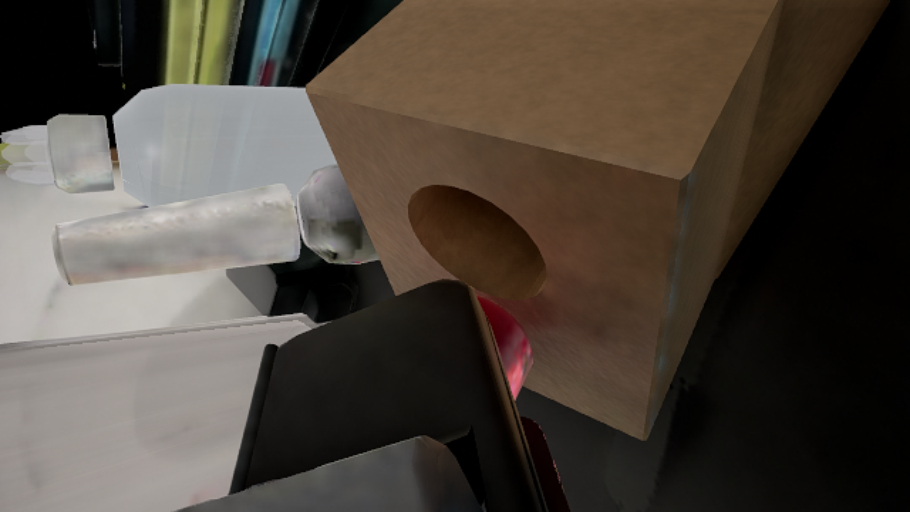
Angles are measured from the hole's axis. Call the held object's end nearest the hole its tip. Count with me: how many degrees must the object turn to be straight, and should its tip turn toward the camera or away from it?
8 degrees, toward the camera.
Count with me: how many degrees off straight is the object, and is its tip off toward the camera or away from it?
8 degrees, away from the camera.
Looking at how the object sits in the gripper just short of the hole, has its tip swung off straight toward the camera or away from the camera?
Its tip has swung 8° away from the camera.
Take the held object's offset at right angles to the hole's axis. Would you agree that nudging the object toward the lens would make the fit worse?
No
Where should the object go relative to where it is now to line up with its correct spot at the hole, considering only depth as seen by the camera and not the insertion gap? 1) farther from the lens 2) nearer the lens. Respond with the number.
2
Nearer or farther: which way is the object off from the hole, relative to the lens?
Farther
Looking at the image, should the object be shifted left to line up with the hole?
Yes
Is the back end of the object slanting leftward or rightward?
It slants leftward.
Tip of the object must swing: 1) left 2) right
1
